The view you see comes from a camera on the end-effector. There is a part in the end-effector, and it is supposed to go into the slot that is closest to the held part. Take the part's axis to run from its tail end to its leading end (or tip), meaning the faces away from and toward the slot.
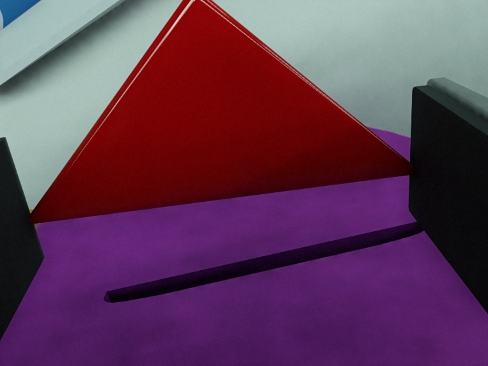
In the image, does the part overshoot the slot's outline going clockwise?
Yes.
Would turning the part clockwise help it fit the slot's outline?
No.
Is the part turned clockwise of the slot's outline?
Yes.
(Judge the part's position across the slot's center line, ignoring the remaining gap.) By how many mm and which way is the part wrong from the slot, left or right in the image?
8.7 mm left
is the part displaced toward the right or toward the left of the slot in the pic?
toward the left
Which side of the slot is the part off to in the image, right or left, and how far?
Left, 8.7 mm
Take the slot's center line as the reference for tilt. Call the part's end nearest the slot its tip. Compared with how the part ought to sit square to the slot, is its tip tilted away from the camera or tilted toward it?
Toward it
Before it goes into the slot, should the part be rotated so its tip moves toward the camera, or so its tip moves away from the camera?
It should be rotated so its tip moves away from the camera.
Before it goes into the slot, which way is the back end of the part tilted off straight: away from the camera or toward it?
The back end is tilted 9° away from the camera.
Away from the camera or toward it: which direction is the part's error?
Toward the camera.
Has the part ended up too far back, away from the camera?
No
